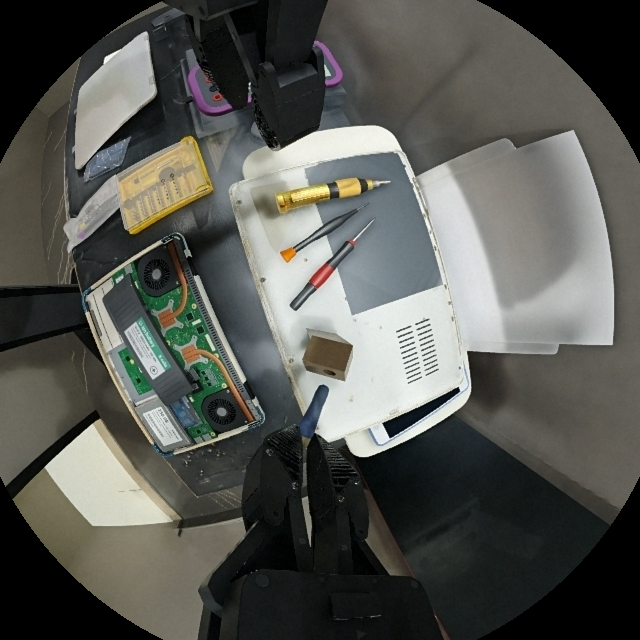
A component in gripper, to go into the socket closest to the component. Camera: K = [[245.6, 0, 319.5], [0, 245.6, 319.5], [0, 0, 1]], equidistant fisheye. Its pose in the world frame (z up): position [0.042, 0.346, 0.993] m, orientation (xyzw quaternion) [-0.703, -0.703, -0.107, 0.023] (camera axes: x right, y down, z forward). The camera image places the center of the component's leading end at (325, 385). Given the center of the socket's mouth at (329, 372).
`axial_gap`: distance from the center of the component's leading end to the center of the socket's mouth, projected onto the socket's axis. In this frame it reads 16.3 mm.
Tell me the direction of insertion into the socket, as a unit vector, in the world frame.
[-0.74, 0.42, -0.53]
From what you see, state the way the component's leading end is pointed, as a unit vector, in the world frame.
[-0.81, 0.45, -0.38]
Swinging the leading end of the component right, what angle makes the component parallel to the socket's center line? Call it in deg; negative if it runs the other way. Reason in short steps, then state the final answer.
Leading end at (325, 385)
30 mm back along its center line: (310, 419)
If it were straight, that would be at (312, 419)
The difference has a component of 2.0 px left
At about 1.28 px/mm, that's 2.0 / 1.28 = 1.6 mm
Its back end leans asin(1.6 / 30) = 3° that way, so its leading end points right
So: -3
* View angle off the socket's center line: 70°
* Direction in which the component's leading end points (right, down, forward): [0.39, -0.85, 0.36]
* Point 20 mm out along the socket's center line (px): (322, 393)
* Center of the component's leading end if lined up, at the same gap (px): (323, 389)
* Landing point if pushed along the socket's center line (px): (331, 367)
